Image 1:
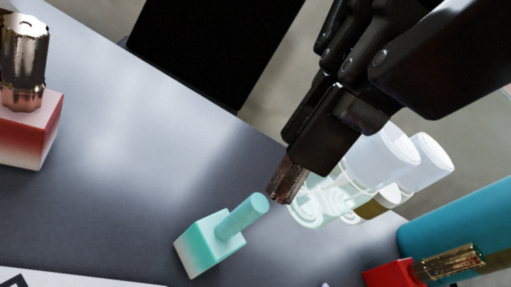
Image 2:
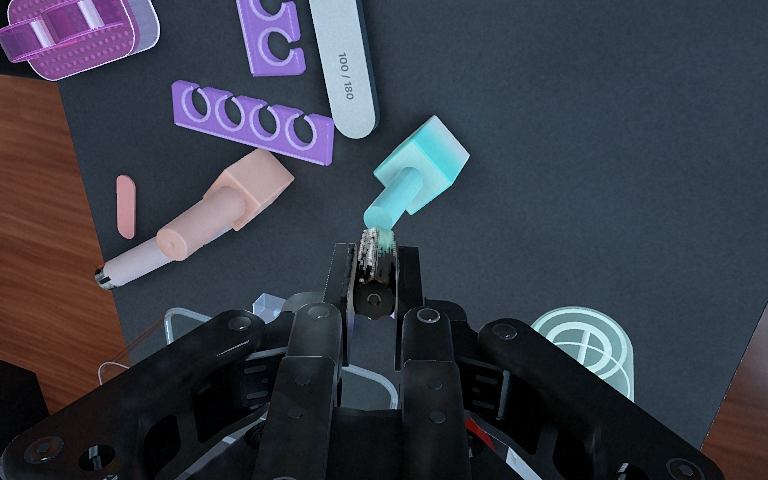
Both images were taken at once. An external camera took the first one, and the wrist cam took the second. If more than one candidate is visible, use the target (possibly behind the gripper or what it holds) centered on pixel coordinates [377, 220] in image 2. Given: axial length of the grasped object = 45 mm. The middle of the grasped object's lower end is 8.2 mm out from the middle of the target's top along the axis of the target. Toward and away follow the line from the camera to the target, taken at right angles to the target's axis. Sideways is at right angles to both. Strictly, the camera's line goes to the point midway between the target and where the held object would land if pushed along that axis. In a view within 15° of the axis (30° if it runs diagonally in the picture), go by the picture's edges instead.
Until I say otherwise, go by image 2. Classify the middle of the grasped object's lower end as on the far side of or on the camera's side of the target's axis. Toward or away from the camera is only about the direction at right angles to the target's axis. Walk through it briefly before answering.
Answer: Image 2: leading end at (377, 244), target at (377, 220)
Image 1: leading end at (278, 194), target at (260, 202)
Let g be the gap along the axis, d the offset away from image 2's camera, and s the offset to the right in image 2
s ≈ 5.6 mm
In image 2 it looks 7.2 mm out along the axis: 0.56 g + 0.83 d - 0.02 s = 7.2
In image 1 it looks 9.9 mm out along the axis: 0.71 g + 0.04 d + 0.7 s = 9.9
Solving: g = 8.2 mm, d = 3.3 mm
Answer: far side

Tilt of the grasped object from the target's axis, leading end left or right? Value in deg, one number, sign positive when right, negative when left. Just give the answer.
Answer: -11

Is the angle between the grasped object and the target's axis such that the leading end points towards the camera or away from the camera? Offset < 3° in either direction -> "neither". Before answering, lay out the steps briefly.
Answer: Leading end at (377, 244)
30 mm back along its center line: (375, 279)
If it were straight, that would be at (345, 288)
The difference has a component of 21.3 px towards the camera
At about 2.34 px/mm, that's 21.3 / 2.34 = 9.1 mm
Its rear end leans asin(9.1 / 30) = 18° that way, so its leading end points away from the camera
Answer: away

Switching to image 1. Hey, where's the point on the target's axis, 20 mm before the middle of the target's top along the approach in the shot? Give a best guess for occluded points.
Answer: (283, 183)

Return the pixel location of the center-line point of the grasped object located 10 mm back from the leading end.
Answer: (287, 180)

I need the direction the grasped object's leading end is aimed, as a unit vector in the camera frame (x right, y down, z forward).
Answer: [-0.42, 0.83, 0.37]

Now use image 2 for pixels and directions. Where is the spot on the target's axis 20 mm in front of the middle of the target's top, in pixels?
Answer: (358, 245)

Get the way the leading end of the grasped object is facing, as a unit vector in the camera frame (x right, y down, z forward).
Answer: [0.02, -0.36, 0.93]

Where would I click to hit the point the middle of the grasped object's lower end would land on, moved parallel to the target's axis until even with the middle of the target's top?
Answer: (385, 234)

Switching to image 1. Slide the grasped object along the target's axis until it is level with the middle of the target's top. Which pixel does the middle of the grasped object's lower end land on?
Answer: (269, 202)
